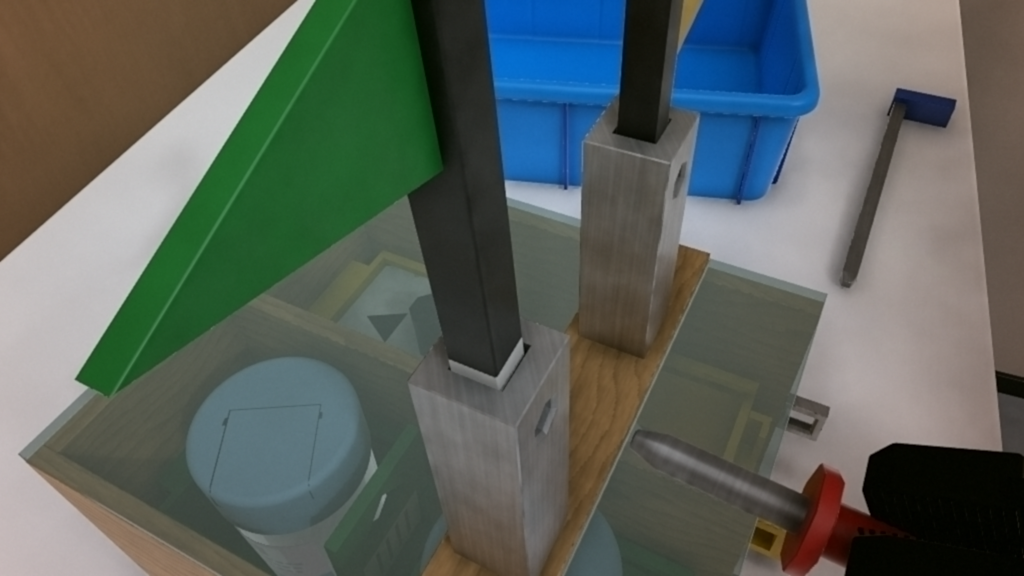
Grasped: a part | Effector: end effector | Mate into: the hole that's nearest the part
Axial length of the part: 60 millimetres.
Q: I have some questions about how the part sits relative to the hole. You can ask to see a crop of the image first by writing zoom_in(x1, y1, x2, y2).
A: zoom_in(470, 256, 790, 576)
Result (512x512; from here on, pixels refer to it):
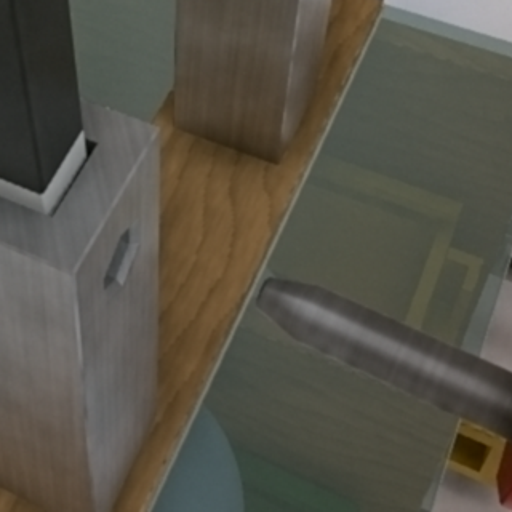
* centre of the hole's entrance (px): (121, 261)
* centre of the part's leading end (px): (260, 291)
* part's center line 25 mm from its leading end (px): (508, 405)
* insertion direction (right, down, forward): [-0.89, -0.31, 0.35]

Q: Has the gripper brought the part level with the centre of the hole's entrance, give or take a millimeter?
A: no
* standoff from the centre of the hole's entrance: 15.5 mm
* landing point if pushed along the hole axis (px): (120, 234)
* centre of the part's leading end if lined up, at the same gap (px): (256, 317)

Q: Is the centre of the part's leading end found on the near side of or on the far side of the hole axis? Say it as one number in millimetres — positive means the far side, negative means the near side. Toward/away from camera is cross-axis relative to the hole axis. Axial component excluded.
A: -4.3

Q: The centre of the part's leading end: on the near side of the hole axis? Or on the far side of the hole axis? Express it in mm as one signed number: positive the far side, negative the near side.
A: -4.3

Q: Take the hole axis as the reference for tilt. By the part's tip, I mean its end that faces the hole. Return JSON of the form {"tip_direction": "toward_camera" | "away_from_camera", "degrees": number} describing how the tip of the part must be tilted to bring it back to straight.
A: {"tip_direction": "away_from_camera", "degrees": 4}

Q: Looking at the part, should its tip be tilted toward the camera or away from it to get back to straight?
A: away

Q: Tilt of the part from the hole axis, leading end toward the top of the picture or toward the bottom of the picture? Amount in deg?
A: up, 3°

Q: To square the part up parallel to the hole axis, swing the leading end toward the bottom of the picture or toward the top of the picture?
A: down
